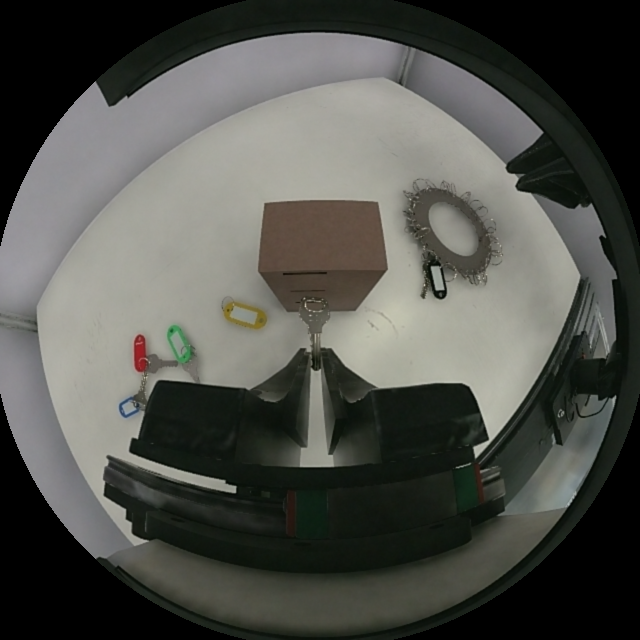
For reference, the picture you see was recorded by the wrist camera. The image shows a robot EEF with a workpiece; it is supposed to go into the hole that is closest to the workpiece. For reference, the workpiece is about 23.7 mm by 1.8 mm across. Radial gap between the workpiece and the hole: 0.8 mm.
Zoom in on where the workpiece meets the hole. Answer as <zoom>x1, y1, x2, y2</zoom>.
<zoom>250, 280, 390, 420</zoom>
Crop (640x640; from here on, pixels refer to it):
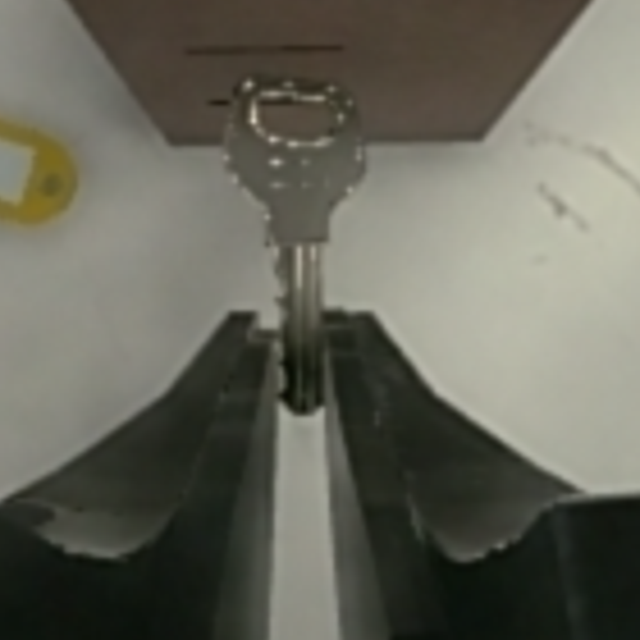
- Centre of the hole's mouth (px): [263, 49]
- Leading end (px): [295, 79]
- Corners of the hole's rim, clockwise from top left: [181, 48], [344, 45], [344, 51], [184, 54]
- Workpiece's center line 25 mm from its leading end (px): [297, 241]
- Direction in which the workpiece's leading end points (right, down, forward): [-0.01, -0.99, 0.15]
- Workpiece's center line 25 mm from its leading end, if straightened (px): [297, 241]
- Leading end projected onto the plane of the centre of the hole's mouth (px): [295, 48]
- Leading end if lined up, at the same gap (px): [263, 81]
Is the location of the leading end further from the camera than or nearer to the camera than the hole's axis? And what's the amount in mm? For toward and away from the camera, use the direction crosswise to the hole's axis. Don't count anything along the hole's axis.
Can't tell exactly from this view: somewhere between 7.0 mm nearer and 4.0 mm further. I'd look again from closer, or from another side.
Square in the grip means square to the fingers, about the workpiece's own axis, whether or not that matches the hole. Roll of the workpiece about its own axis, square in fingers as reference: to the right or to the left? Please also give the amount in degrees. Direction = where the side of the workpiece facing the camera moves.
27 deg right
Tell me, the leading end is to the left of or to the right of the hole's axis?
Right
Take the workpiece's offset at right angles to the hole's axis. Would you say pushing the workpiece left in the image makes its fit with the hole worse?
No
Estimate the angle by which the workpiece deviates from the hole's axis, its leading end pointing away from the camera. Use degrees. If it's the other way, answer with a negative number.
-1
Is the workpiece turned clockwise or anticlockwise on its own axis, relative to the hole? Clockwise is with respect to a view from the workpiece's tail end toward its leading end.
Clockwise
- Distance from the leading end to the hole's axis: 5.0 mm
